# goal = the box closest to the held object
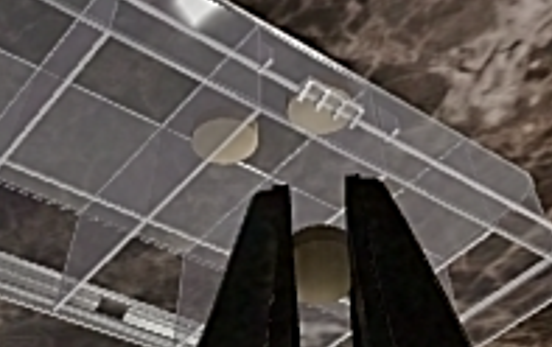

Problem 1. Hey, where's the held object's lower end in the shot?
(319,248)
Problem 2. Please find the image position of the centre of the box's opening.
(265,197)
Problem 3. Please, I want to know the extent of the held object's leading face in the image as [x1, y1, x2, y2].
[280, 216, 358, 279]
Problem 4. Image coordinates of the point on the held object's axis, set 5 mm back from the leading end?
(321,276)
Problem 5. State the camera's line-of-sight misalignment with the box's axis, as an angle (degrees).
53
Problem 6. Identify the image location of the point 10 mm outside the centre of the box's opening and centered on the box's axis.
(265,256)
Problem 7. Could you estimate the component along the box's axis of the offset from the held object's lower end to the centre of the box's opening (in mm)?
8.7
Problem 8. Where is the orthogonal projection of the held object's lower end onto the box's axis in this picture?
(265,248)
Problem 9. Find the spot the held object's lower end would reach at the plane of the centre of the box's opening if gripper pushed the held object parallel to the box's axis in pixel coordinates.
(315,198)
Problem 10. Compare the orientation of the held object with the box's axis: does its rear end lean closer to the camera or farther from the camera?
closer
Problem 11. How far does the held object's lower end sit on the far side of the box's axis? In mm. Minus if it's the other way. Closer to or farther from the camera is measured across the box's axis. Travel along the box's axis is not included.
1.0
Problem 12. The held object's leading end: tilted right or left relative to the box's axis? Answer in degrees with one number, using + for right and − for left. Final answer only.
1
